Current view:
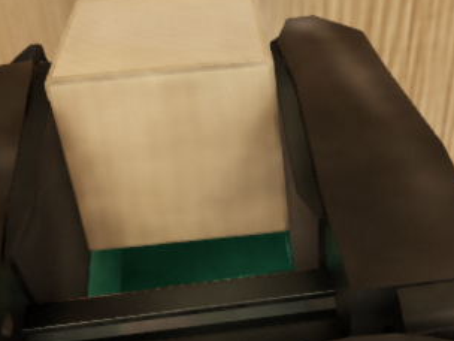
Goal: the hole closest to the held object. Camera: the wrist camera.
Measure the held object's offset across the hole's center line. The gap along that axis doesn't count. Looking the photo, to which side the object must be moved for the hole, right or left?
Left

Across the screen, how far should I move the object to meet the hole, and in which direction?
2.0 mm to the left

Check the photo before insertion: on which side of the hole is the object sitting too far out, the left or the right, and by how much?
The right, 2.0 mm

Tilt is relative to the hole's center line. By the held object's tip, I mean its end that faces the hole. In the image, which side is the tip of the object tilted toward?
Left

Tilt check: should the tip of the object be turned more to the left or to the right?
right

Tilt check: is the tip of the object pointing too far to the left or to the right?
left

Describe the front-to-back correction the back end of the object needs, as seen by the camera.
Leaning toward the camera

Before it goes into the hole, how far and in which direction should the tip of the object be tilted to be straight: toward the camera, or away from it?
6° away from the camera

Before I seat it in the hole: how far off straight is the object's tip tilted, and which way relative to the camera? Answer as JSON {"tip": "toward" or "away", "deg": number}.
{"tip": "toward", "deg": 6}

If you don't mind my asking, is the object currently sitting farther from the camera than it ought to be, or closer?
farther

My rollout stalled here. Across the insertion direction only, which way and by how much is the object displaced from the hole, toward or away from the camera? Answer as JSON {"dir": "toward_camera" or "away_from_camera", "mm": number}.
{"dir": "away_from_camera", "mm": 1.3}
